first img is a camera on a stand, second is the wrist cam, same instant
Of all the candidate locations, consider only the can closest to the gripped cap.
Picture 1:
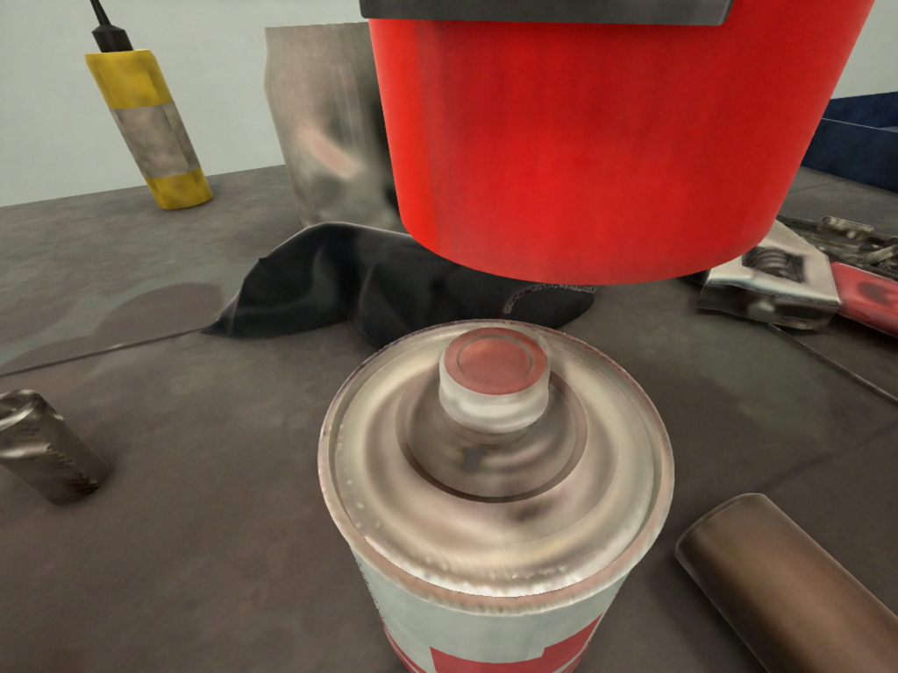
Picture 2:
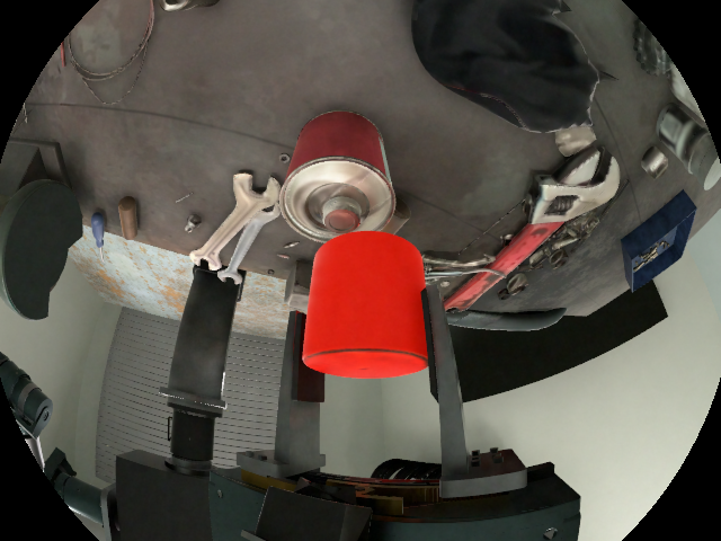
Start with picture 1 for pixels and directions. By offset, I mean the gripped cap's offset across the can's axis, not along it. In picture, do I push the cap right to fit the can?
No
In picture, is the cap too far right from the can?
Yes
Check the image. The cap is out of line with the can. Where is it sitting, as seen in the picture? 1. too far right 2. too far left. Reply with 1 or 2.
1
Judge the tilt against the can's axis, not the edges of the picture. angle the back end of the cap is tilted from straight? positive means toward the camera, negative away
+3°
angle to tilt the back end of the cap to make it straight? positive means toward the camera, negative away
-3°
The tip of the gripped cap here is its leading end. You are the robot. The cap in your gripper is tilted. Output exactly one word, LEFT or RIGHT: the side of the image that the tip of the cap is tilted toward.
RIGHT
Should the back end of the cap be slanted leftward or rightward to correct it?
It should be slanted rightward.
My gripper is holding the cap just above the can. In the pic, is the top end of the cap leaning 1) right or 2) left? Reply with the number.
2
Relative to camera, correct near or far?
Near
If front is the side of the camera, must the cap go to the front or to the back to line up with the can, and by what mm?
To the front, 9.9 mm.
